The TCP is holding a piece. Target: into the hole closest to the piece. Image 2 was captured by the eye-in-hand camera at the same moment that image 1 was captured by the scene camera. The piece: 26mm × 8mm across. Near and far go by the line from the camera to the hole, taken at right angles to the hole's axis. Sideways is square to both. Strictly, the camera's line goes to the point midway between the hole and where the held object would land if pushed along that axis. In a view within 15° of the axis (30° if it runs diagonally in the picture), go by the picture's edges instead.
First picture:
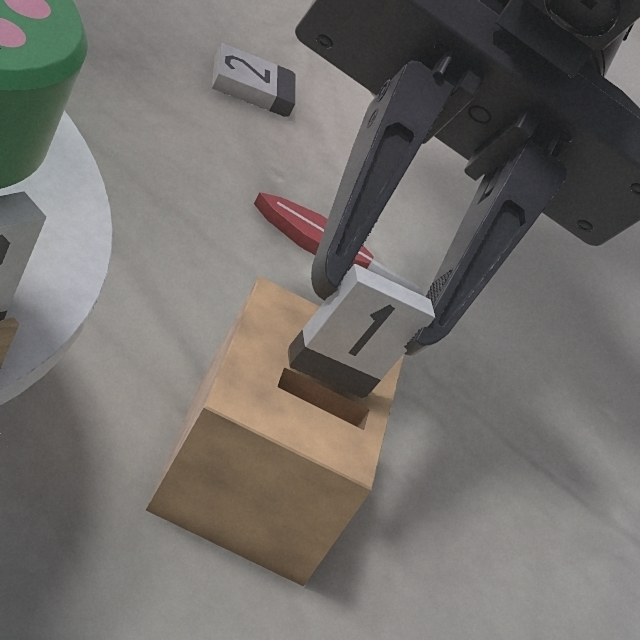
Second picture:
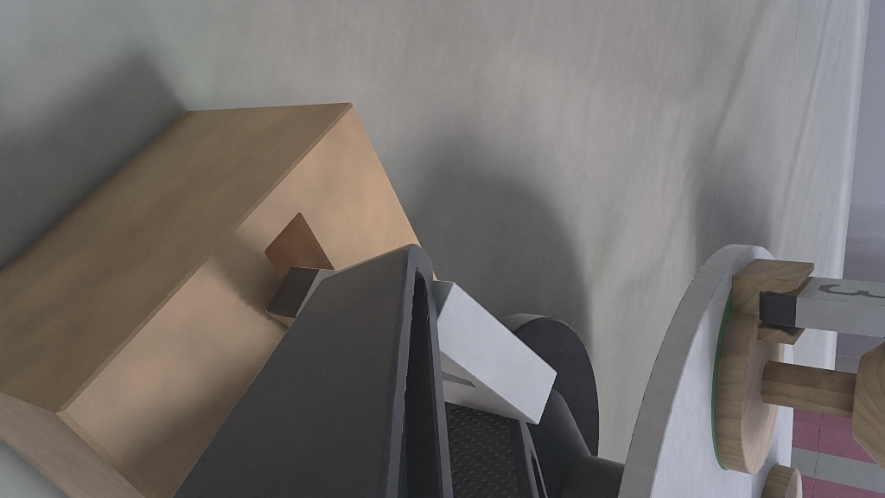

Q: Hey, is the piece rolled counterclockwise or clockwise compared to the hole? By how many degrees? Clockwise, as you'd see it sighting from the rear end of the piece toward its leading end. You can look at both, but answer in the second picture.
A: 16.6° counterclockwise
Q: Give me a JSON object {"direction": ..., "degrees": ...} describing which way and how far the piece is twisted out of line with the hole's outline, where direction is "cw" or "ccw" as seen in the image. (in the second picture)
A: {"direction": "ccw", "degrees": 16.6}
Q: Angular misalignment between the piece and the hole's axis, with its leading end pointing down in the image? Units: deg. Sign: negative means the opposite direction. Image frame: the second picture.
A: +0.2
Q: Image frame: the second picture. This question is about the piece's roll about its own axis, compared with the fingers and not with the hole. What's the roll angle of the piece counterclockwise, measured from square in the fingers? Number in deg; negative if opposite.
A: +17.7
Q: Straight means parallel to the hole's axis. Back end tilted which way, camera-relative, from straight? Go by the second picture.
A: Toward the camera.
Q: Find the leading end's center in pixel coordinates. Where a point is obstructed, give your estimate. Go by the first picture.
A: [324, 375]
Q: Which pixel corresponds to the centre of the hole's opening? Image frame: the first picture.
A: [323, 398]
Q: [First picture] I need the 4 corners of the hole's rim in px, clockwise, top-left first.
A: [284, 367], [369, 409], [364, 430], [277, 387]
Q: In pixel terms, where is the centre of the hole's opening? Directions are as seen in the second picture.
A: [321, 293]
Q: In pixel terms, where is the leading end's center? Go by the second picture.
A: [330, 327]
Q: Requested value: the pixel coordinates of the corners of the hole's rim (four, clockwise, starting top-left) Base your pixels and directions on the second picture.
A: [299, 210], [369, 328], [340, 369], [263, 251]
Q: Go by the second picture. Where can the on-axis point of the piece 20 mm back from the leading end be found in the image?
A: [417, 343]
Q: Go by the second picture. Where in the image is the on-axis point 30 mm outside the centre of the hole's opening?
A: [475, 316]
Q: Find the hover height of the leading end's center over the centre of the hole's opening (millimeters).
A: 3.9
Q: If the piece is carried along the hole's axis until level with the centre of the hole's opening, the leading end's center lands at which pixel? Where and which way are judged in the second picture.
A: [312, 323]
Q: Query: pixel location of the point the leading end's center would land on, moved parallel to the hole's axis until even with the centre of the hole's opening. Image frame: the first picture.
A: [319, 385]
